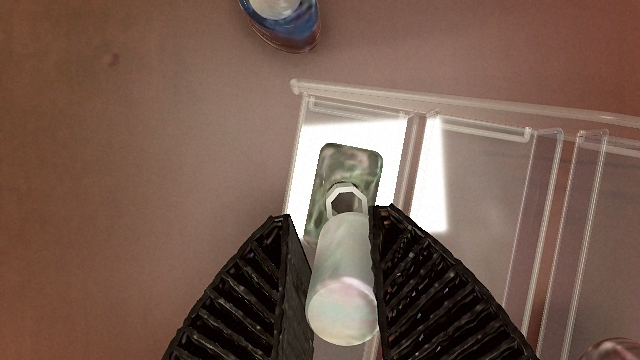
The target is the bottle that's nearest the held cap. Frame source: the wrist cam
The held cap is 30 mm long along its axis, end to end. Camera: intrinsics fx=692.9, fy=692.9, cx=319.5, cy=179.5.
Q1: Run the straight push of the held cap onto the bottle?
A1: No. Tilt the held cap's tail end 5.5° to the right and 21.0° toward the top of the picture, pivoting on its leading end. Shift the held cap 0.61 cm toward the top of the picture. Then push it straight on.

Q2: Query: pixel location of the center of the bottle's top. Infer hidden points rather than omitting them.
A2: (346, 207)

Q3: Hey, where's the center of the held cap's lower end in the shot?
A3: (352, 242)

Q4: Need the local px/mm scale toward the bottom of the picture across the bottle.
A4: 3.6

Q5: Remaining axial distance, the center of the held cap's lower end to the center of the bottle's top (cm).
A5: Can't tell exactly when looking along the axis: about 1.80 to 3.90 cm. A side view would settle it.

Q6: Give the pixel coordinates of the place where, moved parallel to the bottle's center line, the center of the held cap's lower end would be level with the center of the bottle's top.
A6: (348, 228)

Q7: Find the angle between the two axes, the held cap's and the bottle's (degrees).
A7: 21.8°
